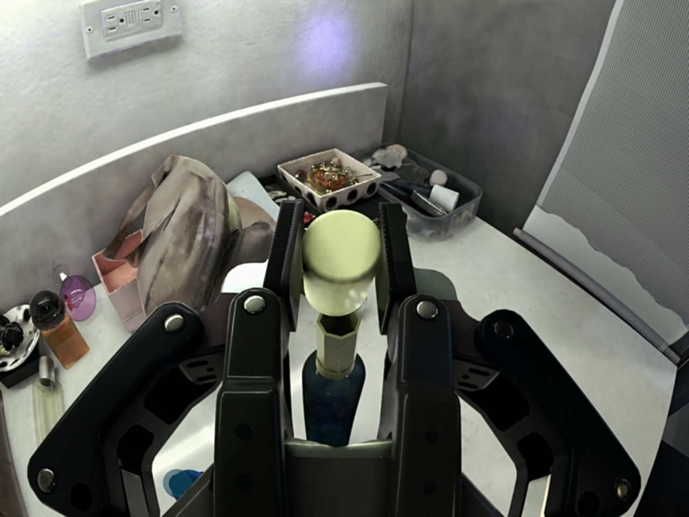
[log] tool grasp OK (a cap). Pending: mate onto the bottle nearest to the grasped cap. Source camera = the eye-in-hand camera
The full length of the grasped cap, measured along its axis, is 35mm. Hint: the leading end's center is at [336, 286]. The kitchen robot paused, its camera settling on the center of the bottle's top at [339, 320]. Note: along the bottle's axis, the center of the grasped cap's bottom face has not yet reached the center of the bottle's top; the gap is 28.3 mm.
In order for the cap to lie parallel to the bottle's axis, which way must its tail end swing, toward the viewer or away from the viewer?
away
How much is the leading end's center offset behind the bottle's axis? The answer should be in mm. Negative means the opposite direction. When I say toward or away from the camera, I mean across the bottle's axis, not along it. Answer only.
-4.6
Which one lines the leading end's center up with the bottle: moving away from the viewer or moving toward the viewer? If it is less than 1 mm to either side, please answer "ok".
away
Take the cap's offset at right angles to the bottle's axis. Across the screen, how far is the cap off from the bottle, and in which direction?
2.0 mm to the left
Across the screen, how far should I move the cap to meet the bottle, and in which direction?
2.0 mm to the right
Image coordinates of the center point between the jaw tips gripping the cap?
[341, 222]
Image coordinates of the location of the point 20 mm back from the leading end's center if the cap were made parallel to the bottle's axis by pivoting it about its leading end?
[338, 247]
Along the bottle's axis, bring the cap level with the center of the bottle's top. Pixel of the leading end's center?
[334, 328]
